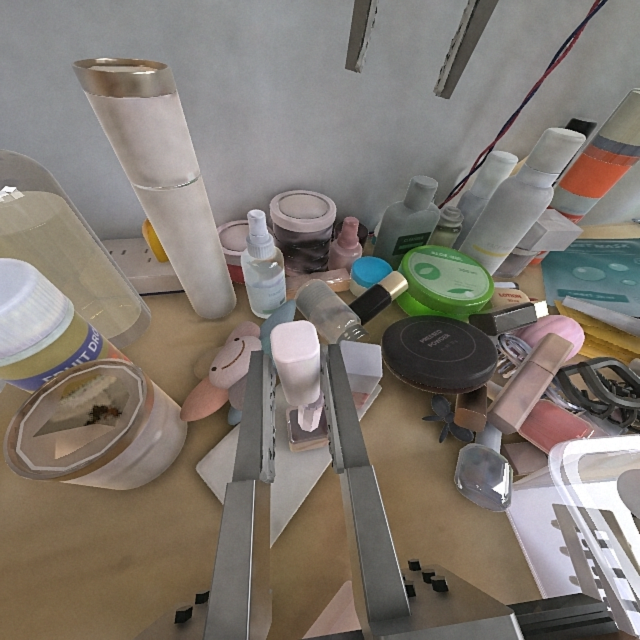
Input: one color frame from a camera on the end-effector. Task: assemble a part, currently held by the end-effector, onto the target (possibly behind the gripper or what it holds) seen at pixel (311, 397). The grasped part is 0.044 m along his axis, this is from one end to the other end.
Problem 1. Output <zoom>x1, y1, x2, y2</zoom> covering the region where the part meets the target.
<zoom>260, 330, 370, 440</zoom>
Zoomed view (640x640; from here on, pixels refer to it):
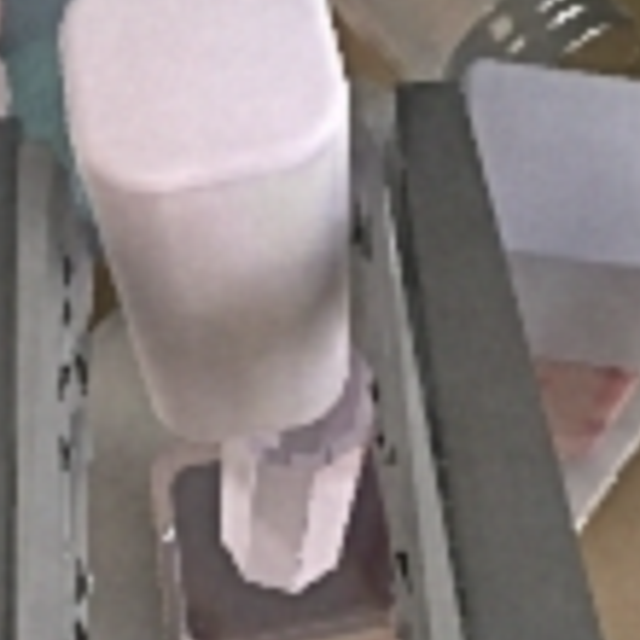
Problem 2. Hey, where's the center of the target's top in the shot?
(301, 394)
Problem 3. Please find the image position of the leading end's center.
(243, 340)
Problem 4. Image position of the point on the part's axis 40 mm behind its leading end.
(204, 84)
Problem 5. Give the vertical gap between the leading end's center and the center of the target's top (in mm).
14.8 mm
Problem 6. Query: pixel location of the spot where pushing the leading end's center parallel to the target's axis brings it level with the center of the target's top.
(241, 405)
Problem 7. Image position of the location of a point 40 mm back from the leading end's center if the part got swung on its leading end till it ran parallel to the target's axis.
(251, 74)
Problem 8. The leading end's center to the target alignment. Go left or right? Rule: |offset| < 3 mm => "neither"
Right
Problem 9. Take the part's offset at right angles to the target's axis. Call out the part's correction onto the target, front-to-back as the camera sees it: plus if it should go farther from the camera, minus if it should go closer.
+1.4 mm
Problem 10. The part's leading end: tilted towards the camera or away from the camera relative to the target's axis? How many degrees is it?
Away, 1 deg
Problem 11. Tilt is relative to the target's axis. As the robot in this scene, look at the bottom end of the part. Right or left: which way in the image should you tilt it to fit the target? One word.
left
